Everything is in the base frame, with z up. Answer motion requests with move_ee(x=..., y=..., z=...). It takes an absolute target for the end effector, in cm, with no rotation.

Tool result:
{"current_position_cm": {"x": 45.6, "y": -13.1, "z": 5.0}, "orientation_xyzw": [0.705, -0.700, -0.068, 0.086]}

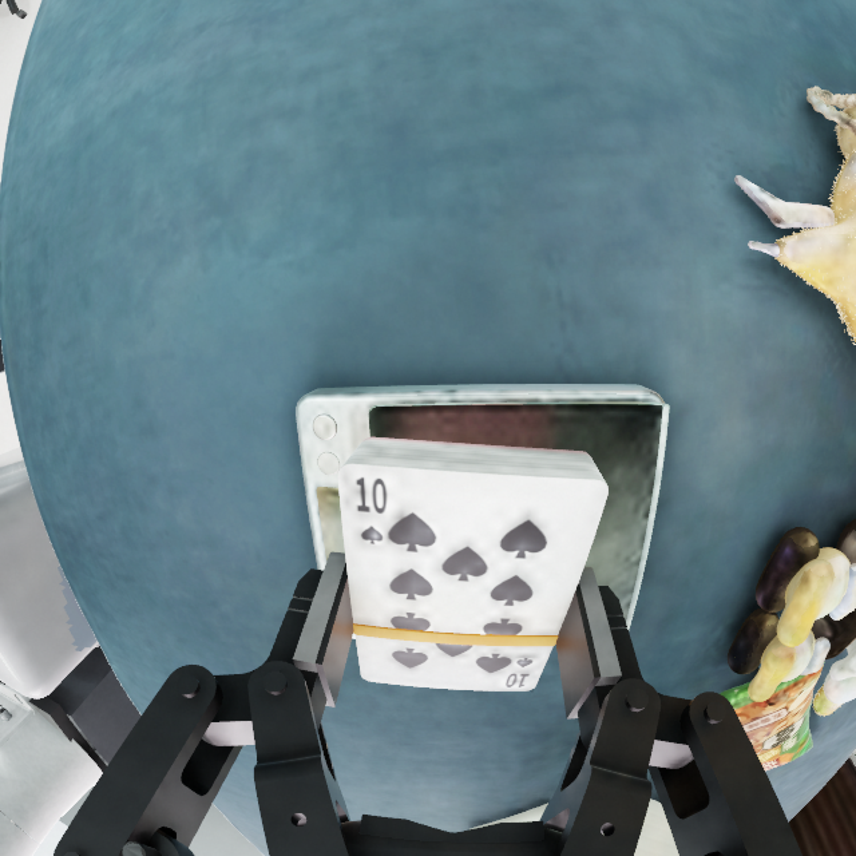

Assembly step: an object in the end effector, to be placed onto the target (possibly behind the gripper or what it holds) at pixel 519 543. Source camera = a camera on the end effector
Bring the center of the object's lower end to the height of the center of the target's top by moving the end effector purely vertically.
move_ee(x=45.6, y=-13.1, z=2.6)
